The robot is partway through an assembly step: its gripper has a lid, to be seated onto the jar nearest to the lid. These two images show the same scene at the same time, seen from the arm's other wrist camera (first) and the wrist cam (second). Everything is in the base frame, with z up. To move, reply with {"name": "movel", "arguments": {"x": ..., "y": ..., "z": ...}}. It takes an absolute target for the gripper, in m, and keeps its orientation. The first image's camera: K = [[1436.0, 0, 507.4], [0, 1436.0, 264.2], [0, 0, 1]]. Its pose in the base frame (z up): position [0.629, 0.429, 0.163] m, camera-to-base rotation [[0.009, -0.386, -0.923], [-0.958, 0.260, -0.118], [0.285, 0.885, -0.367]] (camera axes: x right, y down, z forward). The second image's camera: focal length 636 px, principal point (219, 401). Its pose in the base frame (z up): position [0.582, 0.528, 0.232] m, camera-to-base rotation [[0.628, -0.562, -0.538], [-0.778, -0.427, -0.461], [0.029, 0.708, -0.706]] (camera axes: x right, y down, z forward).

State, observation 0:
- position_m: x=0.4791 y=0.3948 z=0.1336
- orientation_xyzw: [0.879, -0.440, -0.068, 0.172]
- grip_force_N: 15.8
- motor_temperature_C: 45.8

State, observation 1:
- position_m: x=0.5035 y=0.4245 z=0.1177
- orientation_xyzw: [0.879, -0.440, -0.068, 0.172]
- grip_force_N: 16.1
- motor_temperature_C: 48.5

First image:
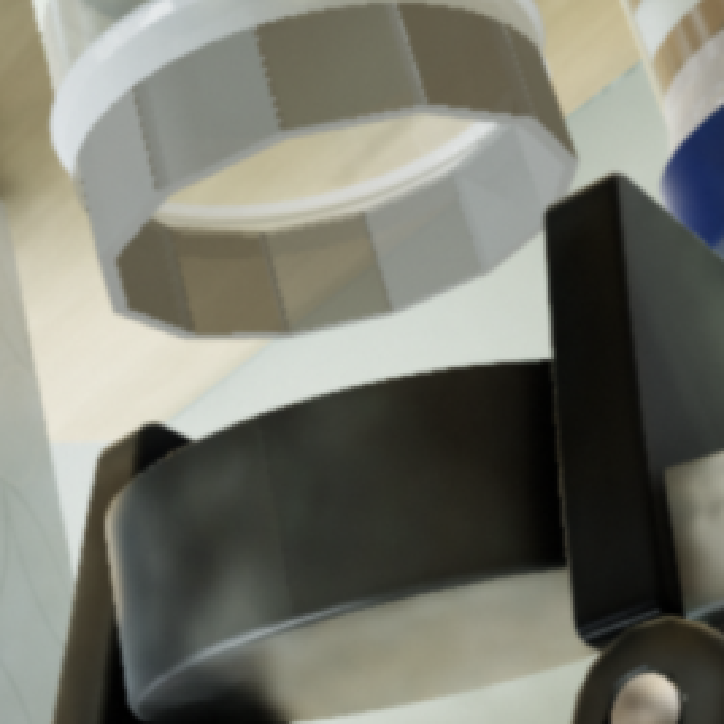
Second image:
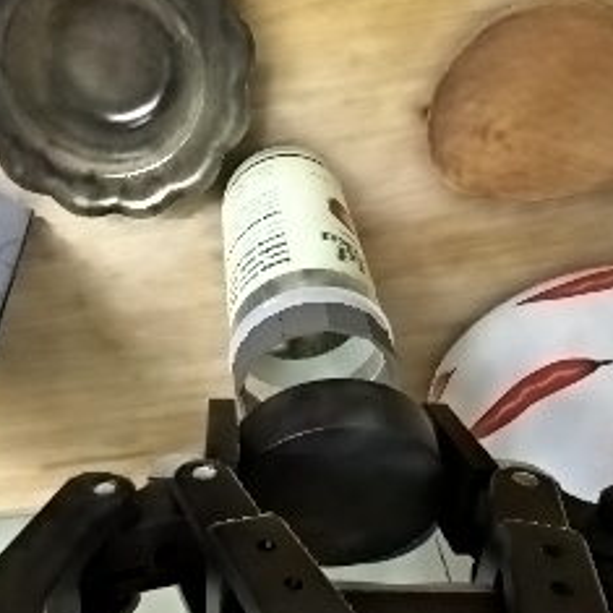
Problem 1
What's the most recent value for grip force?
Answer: 16.1 N
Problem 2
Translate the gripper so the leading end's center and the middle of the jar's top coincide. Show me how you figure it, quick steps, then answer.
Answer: Now at x=0.5035 y=0.4245 z=0.1177
Move by x=0.0001 y=-0.0003 z=-0.0235
x: 0.5035 + 0.0001 = 0.5036
y: 0.4245 - 0.0003 = 0.4242
z: 0.1177 - 0.0235 = 0.0942
Answer: {"name": "movel", "arguments": {"x": 0.5036, "y": 0.4242, "z": 0.0942}}
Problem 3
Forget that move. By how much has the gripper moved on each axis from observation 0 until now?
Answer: x=0.0244 y=0.0297 z=-0.0159
